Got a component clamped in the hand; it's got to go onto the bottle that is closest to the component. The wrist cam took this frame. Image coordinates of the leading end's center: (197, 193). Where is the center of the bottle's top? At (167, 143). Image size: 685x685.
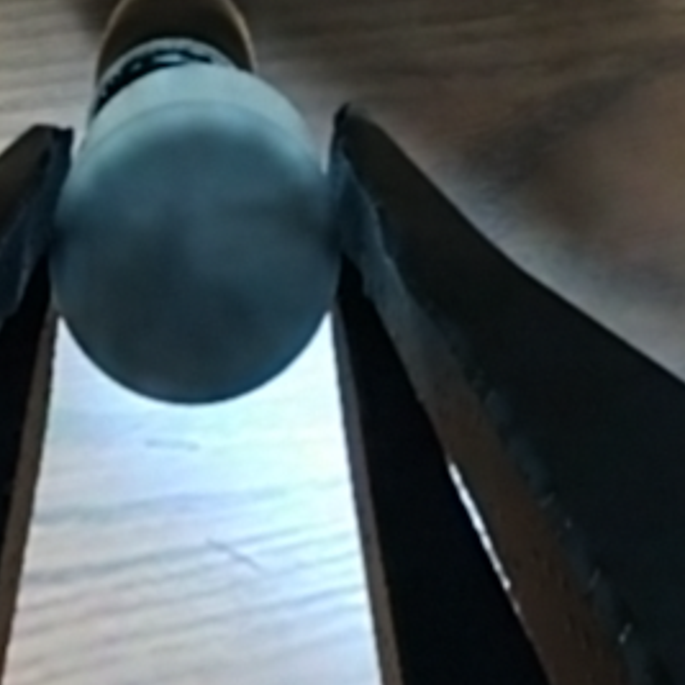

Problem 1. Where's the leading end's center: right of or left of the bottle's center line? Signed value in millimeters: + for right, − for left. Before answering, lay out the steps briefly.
Leading end at (197, 193), bottle at (167, 143)
Gap along the axis ≈ 29.6 mm
Pushed straight on, it lands at (201, 145)
Its miss has a component of 34.4 px right
Scale that way ≈ 6.49 px/mm
Offset = 34.4 / 6.49 = 5.3 mm
Answer: 5.3
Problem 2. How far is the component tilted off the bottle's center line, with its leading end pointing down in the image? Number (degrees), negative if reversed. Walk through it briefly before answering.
Leading end at (197, 193)
10 mm back along its center line: (196, 230)
If it were straight, that would be at (195, 217)
The difference has a component of 12.4 px down in the image
At about 10.45 px/mm, that's 12.4 / 10.45 = 1.2 mm
Its tail end leans asin(1.2 / 10) = 7° that way, so its leading end points up in the image
Answer: -7
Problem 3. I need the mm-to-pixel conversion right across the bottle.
6.5
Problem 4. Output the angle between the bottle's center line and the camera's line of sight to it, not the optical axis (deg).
11
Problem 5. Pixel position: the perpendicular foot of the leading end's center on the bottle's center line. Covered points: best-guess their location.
(152, 190)
